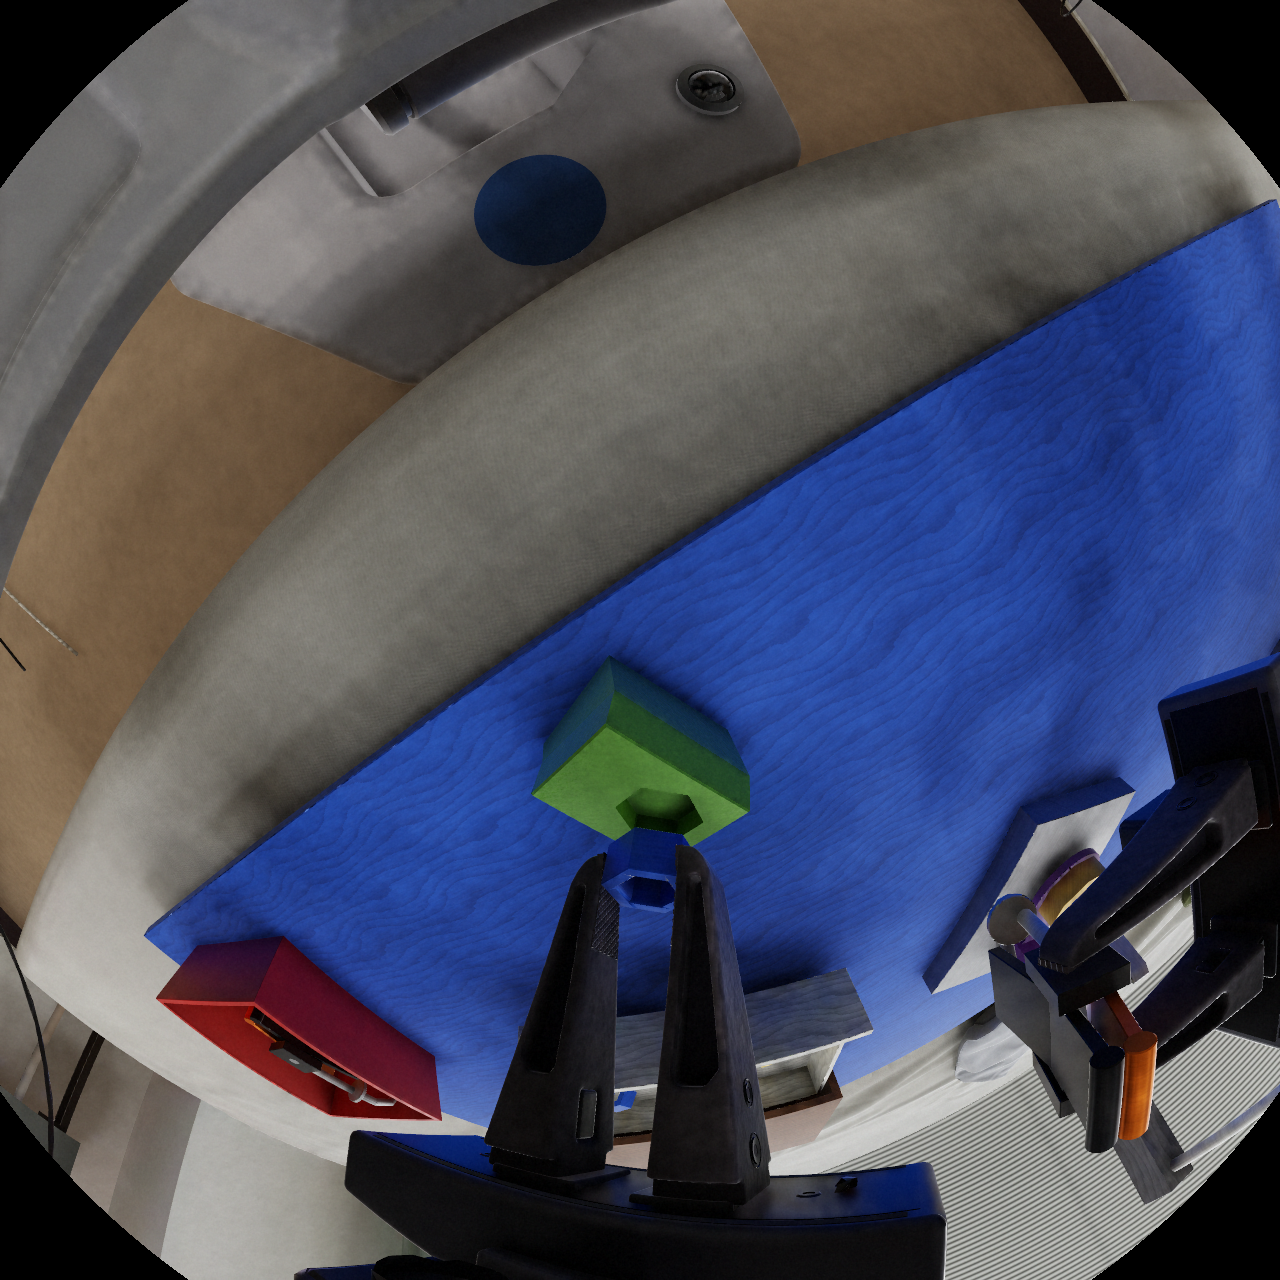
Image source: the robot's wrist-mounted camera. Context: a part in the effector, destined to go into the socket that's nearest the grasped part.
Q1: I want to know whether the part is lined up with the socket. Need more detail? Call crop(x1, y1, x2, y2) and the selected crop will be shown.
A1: crop(560, 700, 790, 930)
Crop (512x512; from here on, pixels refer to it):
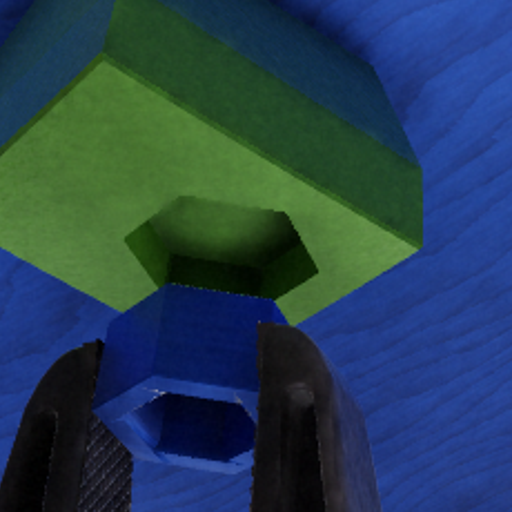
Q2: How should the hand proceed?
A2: Shift the part 6.5 mm farther from the camera. Then slide it straight in.
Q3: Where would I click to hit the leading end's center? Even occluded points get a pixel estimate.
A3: (208, 338)
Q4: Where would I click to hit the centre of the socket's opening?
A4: (221, 256)
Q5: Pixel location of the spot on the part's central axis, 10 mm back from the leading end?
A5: (198, 413)
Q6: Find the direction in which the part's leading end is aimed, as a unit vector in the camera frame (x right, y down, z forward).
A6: [0.13, -0.56, 0.82]
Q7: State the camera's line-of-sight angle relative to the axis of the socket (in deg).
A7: 53°
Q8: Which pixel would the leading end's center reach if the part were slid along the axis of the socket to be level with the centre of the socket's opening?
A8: (225, 225)
